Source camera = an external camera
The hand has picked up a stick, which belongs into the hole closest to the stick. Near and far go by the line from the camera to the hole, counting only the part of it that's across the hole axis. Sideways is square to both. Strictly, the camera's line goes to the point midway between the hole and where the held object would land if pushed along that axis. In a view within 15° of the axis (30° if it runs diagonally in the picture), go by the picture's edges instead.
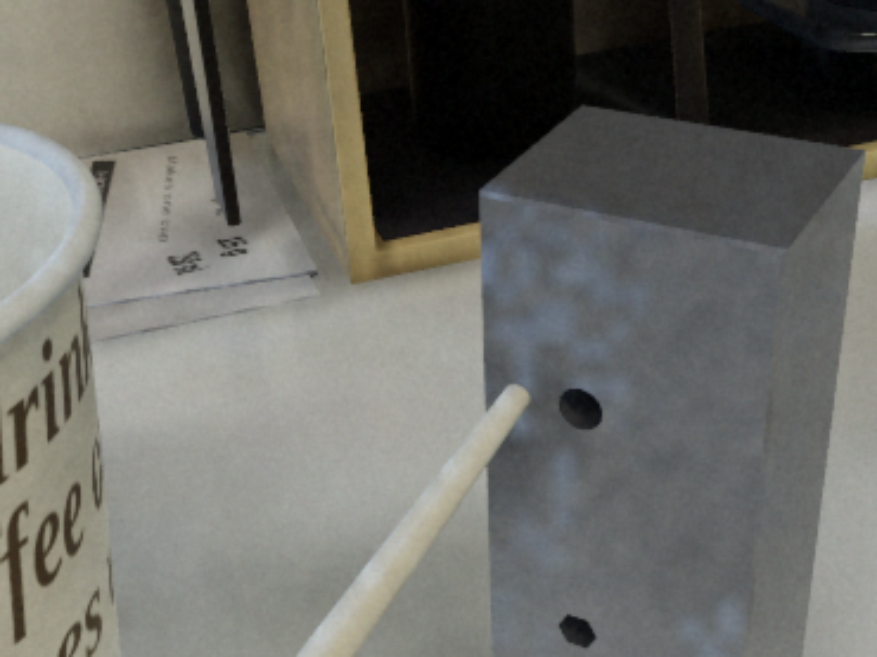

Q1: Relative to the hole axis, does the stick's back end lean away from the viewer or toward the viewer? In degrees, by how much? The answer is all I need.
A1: Away, 14.1 degrees

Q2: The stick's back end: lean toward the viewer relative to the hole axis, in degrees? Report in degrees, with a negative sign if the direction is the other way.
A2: -14.1

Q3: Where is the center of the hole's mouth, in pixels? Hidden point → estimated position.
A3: (580, 409)

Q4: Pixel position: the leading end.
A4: (519, 392)

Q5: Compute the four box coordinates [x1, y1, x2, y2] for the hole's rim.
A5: [559, 388, 602, 429]

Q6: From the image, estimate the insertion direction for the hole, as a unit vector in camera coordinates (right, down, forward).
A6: [0.50, -0.51, 0.70]

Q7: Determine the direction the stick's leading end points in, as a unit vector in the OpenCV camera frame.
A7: [0.52, -0.68, 0.51]

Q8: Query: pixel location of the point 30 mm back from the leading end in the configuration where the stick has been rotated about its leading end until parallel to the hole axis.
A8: (392, 528)

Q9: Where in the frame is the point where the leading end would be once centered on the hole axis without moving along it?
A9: (570, 421)

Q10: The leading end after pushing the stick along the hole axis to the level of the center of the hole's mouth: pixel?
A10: (530, 381)
